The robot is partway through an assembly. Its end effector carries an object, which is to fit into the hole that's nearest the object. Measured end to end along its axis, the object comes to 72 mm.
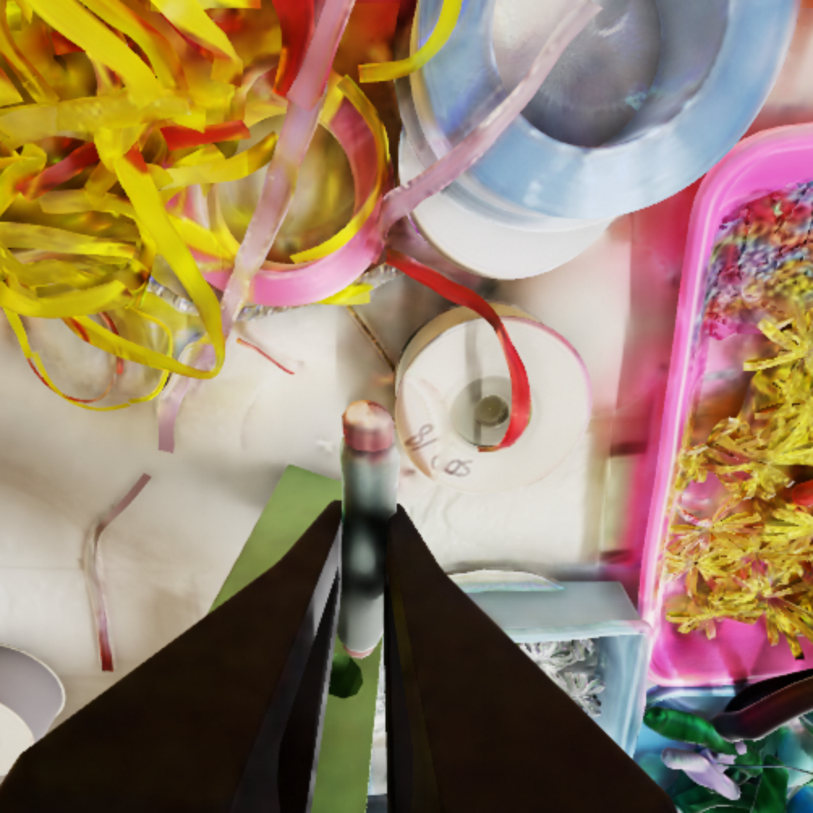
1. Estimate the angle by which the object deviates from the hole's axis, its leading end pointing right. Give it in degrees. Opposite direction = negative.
14
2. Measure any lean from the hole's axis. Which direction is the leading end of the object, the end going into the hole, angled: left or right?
right
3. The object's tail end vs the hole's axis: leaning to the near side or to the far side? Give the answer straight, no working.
Near side
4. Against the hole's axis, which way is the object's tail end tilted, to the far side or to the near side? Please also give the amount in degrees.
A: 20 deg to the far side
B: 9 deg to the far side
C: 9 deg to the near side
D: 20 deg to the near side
C
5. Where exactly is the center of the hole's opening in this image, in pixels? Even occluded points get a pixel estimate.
[340, 674]
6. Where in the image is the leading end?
[358, 648]
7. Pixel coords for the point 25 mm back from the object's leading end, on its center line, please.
[361, 579]
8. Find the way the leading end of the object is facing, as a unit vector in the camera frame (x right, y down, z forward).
[-0.04, 0.89, 0.45]
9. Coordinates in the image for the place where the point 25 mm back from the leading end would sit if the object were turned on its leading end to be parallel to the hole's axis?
[390, 578]
